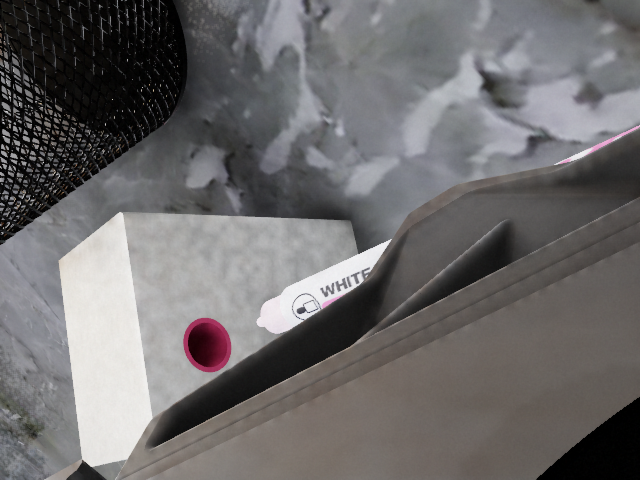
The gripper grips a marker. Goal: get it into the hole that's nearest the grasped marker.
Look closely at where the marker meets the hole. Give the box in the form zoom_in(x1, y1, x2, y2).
zoom_in(120, 210, 390, 480)
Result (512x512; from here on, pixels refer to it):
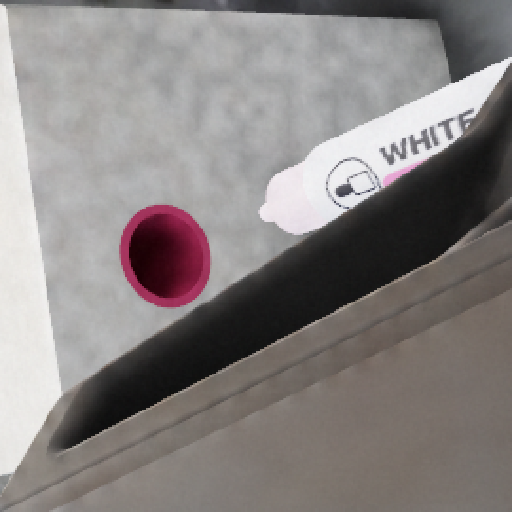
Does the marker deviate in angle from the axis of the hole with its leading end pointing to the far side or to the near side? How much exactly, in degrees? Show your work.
Leading end at (263, 214)
30 mm back along its center line: (427, 146)
If it were straight, that would be at (424, 148)
The difference has a component of 3.7 px to the far side
At about 6.66 px/mm, that's 3.7 / 6.66 = 0.6 mm
Its back end leans asin(0.6 / 30) = 1° that way, so its leading end points to the near side
Answer: 1 degree to the near side
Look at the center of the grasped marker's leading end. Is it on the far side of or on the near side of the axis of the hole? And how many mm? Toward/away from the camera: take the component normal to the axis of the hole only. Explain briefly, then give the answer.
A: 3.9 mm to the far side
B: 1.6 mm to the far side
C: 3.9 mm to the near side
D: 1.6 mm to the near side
Leading end at (263, 214), hole at (166, 255)
Gap along the axis ≈ 25.2 mm
Pushed straight in, it lands at (156, 258)
Its miss has a component of 10.4 px to the near side
Scale that way ≈ 6.32 px/mm
Offset = 10.4 / 6.32 = 1.6 mm
Answer: D
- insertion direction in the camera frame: [-0.63, 0.32, 0.71]
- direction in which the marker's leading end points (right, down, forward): [-0.64, 0.33, 0.70]
